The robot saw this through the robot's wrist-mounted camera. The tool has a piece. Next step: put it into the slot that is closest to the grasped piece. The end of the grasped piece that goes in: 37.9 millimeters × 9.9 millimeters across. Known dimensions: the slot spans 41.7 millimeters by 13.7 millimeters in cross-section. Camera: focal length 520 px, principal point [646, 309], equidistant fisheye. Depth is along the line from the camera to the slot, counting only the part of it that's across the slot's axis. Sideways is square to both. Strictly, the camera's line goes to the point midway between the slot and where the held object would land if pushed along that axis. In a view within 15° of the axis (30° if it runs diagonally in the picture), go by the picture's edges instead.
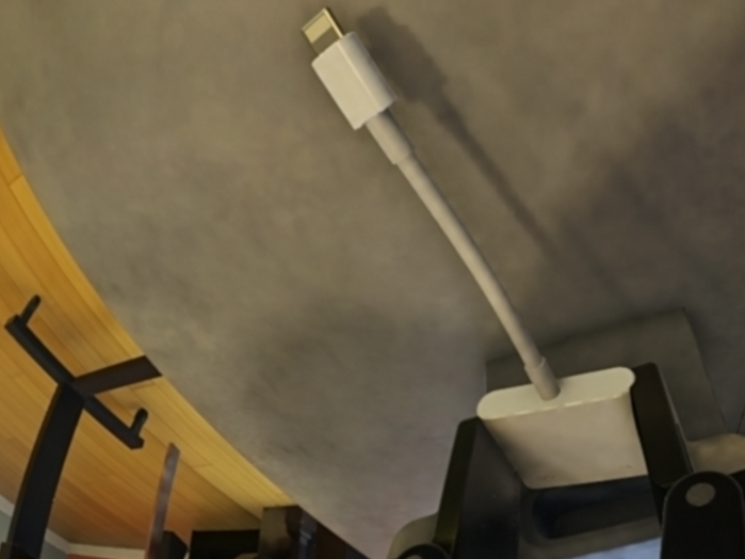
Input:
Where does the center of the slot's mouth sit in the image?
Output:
[610, 500]

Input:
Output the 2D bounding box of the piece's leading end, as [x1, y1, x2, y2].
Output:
[525, 447, 667, 490]

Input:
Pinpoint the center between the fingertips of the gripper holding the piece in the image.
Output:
[570, 422]

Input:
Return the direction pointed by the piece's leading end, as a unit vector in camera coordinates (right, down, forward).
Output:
[0.28, 0.78, 0.57]

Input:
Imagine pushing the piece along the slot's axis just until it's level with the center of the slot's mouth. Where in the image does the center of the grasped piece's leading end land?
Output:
[598, 477]

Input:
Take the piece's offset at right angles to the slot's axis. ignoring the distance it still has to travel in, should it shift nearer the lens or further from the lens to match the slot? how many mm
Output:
nearer the lens, 7.4 mm

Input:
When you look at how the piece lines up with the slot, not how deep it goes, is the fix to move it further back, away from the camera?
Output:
No

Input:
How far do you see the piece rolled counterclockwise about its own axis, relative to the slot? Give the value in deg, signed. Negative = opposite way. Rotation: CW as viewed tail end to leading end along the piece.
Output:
-11

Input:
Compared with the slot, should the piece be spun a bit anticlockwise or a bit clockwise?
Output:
anticlockwise

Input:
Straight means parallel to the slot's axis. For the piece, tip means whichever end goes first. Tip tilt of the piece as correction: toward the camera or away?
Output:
As correction, the tip should be tilted 14° away from the camera.

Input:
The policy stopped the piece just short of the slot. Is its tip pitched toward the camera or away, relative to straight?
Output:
Its tip is pitched toward the camera.

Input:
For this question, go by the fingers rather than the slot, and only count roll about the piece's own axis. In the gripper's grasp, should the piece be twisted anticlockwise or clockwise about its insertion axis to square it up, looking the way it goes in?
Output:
Anticlockwise

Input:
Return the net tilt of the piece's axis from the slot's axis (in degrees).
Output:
14
